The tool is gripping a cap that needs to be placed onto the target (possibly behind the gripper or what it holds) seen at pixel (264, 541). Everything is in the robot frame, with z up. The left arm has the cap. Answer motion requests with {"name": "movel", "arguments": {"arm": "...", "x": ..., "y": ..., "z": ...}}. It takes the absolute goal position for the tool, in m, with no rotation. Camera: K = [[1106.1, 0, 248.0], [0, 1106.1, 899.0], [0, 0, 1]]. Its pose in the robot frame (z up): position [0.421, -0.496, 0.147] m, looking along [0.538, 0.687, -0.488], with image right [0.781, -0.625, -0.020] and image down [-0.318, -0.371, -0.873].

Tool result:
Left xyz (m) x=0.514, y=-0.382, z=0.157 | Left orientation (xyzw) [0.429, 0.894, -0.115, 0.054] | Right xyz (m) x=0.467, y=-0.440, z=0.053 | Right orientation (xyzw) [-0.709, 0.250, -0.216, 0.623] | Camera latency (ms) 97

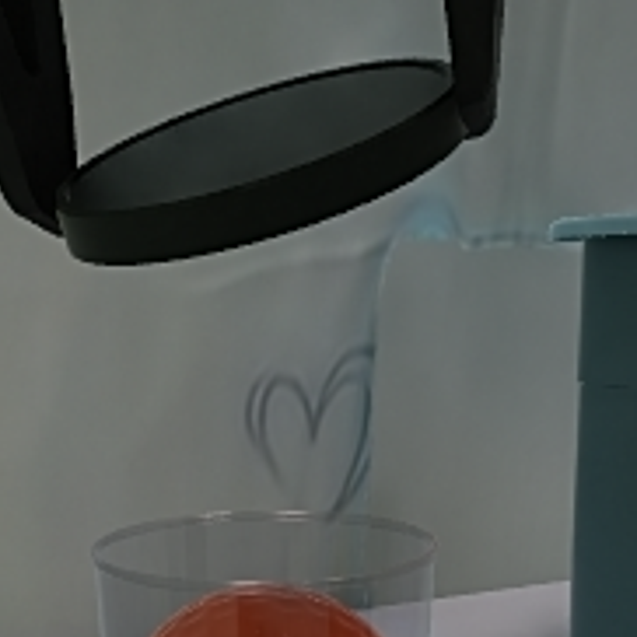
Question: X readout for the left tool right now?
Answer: 0.514
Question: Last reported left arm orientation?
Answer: [0.429, 0.894, -0.115, 0.054]
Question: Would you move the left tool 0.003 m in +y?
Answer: {"name": "movel", "arguments": {"arm": "left", "x": 0.514, "y": -0.379, "z": 0.157}}
